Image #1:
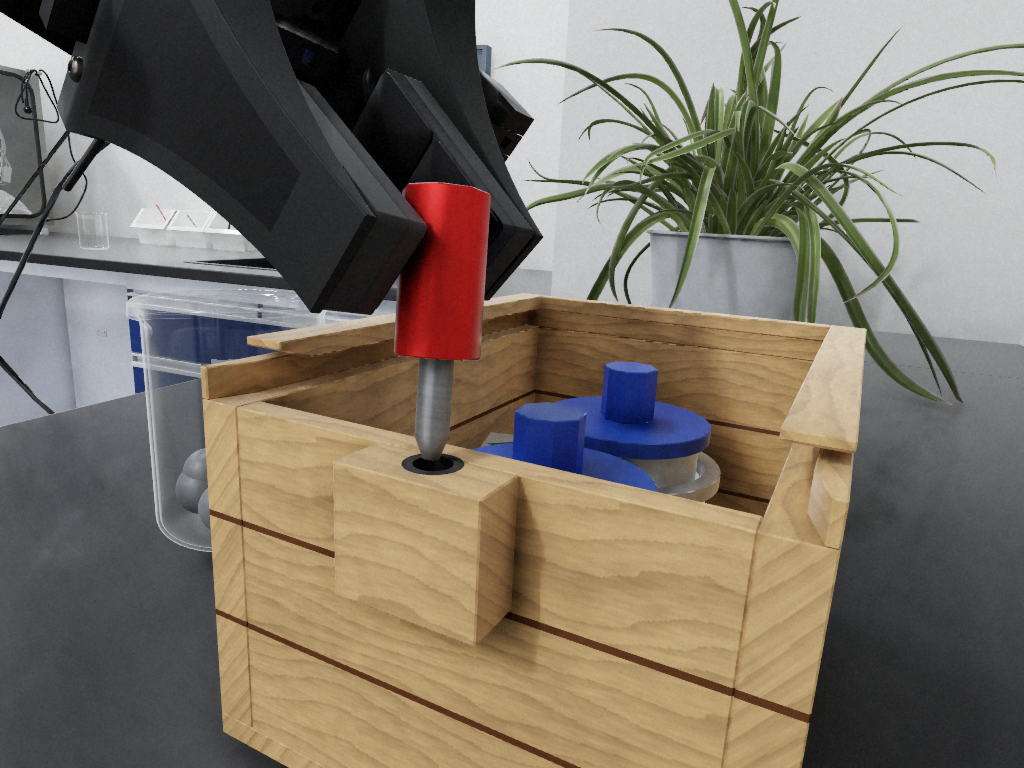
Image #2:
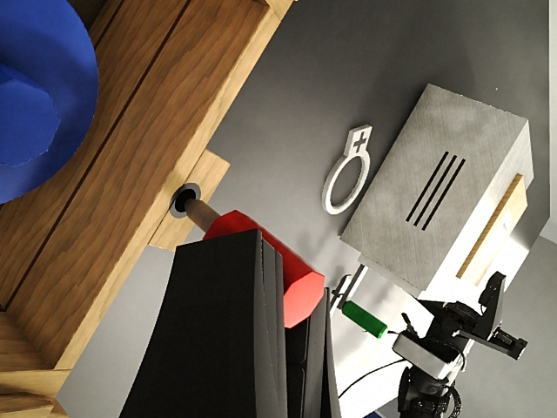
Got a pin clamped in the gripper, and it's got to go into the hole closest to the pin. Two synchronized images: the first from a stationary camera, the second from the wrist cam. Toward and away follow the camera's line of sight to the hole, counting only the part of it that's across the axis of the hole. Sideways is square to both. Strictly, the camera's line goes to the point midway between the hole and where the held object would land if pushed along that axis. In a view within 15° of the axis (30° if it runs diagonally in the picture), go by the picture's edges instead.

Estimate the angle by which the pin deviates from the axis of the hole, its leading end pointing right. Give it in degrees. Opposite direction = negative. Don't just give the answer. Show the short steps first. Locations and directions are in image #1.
Leading end at (430, 459)
30 mm back along its center line: (440, 286)
If it were straight, that would be at (434, 287)
The difference has a component of 6.7 px right
At about 6.01 px/mm, that's 6.7 / 6.01 = 1.1 mm
Its back end leans asin(1.1 / 30) = 2° that way, so its leading end points left
=> -2
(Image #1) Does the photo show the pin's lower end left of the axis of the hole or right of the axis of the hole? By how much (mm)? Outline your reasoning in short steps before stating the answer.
Leading end at (430, 459), hole at (433, 463)
Gap along the axis ≈ 0.9 mm
Pushed straight in, it lands at (430, 464)
Its miss has a component of 2.6 px left
Scale that way ≈ 5.74 px/mm
Offset = 2.6 / 5.74 = 0.5 mm
=> 0.5 mm left
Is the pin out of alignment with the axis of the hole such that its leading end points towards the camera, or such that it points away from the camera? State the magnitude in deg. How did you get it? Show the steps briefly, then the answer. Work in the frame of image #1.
If it were straight, the pin would be seen about 70° from end-on
It's seen about 78° from end-on
Its back end leans 78 - 70 = 8° away from the camera, so its leading end points towards the camera
=> 8° towards
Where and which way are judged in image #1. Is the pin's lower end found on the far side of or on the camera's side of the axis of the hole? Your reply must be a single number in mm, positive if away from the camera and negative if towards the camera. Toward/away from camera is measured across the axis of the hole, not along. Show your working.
Image #1: leading end at (430, 459), hole at (433, 463)
Image #2: leading end at (188, 203), hole at (185, 200)
Let g be the gap along the axis, d the offset away from image #1's camera, and s the offset to the right in image #1
s ≈ -0.5 mm
In image #1 it looks 0.7 mm out along the axis: 0.94 g + 0.35 d = 0.7
In image #2 it looks 1.1 mm out along the axis: 0.77 g - 0.48 d - 0.43 s = 1.1
Solving: g = 0.9 mm, d = -0.4 mm
=> -0.4
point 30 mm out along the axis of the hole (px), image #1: (436, 292)
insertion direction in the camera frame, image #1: [-0.05, 0.97, 0.24]
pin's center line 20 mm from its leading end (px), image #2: (231, 239)
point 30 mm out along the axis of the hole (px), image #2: (264, 256)
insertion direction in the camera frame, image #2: [-0.73, -0.46, 0.50]
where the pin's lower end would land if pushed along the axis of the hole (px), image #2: (186, 201)
